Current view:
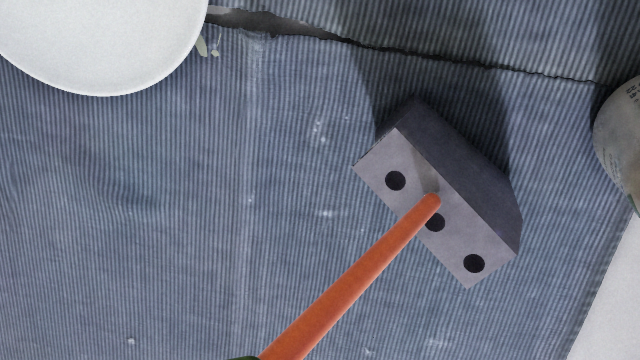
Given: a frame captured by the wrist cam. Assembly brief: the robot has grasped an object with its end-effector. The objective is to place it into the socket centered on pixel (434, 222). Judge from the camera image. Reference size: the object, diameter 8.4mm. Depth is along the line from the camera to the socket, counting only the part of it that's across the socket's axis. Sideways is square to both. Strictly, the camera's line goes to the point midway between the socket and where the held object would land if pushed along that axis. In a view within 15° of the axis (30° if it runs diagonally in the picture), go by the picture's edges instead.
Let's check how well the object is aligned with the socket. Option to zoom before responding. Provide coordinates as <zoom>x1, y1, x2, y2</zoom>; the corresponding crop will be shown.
<zoom>370, 130, 500, 260</zoom>
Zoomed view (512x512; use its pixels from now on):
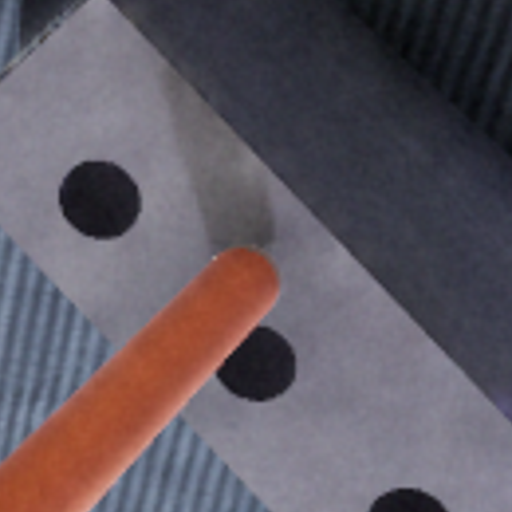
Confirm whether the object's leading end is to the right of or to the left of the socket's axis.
left
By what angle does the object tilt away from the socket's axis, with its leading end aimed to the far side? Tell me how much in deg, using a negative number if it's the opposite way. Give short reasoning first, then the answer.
If it were straight, the object would be seen about 24° from end-on
It's seen about 22° from end-on
Its back end leans 24 - 22 = 2° to the near side, so its leading end points to the far side
=> 2
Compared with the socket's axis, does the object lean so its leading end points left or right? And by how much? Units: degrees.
right, 6°
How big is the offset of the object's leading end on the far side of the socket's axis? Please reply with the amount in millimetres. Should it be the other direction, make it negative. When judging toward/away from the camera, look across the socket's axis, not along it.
-10.7
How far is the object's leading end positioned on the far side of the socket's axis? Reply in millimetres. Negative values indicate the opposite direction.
-10.7
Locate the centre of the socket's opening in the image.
[254, 362]
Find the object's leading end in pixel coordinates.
[247, 278]
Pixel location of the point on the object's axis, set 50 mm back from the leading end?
[106, 423]
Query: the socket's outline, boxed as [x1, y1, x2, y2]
[212, 323, 296, 401]
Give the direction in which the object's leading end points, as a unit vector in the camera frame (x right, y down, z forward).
[0.43, -0.25, 0.87]
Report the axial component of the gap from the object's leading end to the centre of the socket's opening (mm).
3.2 mm
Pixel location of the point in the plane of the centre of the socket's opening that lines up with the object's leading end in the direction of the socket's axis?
[252, 268]
